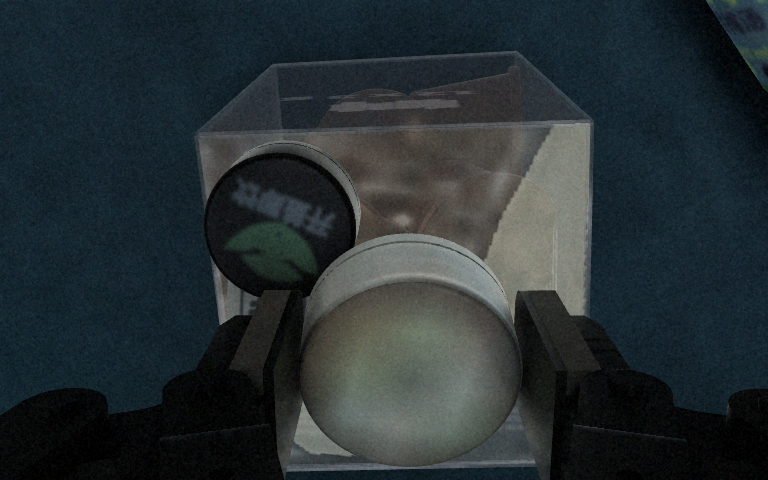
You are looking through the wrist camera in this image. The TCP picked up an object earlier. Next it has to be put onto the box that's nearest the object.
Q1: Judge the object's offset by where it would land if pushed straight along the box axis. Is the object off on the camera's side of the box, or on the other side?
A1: the camera's side
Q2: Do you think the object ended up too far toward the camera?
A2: Yes
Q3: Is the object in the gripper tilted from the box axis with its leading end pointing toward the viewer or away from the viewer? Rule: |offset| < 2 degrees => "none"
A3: Toward
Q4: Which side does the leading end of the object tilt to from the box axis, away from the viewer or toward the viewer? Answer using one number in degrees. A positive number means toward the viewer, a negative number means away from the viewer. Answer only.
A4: 5.2
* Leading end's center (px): (407, 326)
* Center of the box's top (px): (403, 311)
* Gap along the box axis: 14.7 mm
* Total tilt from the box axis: 5.2 degrees
